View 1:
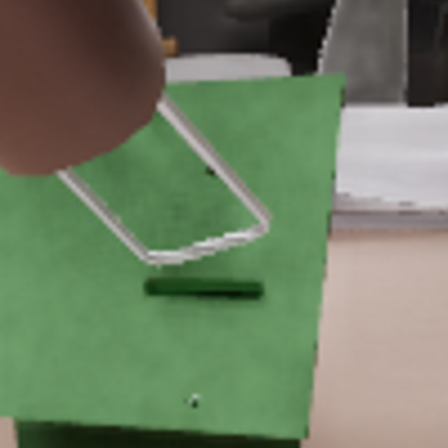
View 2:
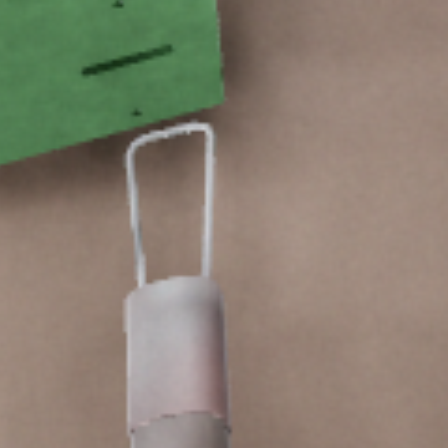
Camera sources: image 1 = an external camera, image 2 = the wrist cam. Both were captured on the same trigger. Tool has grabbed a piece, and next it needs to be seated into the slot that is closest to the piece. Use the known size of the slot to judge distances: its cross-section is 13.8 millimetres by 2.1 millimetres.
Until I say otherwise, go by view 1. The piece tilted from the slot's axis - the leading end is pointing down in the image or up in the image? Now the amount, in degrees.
Down, 8.3°
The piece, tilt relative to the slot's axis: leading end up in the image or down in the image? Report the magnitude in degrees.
Down, 8.3°
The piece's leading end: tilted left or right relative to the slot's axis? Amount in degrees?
Right, 12.8°
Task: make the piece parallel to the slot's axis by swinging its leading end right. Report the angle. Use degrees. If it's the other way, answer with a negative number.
-12.8
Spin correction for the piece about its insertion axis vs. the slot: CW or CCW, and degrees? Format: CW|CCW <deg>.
CW 13.7
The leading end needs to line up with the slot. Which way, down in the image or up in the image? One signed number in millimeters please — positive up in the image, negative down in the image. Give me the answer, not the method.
-1.9
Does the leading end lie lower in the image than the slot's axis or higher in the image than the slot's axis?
Higher
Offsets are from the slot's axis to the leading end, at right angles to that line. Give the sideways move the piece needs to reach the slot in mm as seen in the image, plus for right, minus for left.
-2.2 mm
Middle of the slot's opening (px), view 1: (202, 288)
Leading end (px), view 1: (212, 248)
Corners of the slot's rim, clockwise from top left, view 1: (144, 278), (264, 280), (262, 299), (143, 296)
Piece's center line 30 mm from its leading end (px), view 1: (63, 87)
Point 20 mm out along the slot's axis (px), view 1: (182, 259)
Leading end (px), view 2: (169, 129)
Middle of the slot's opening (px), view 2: (128, 60)
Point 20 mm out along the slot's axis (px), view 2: (166, 174)
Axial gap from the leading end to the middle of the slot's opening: 14.4 mm
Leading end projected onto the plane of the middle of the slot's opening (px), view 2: (141, 48)
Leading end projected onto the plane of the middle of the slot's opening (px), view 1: (222, 271)
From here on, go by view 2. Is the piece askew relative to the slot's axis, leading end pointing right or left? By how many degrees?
Right, 12.3°
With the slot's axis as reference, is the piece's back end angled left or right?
Left
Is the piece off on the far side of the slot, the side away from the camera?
No
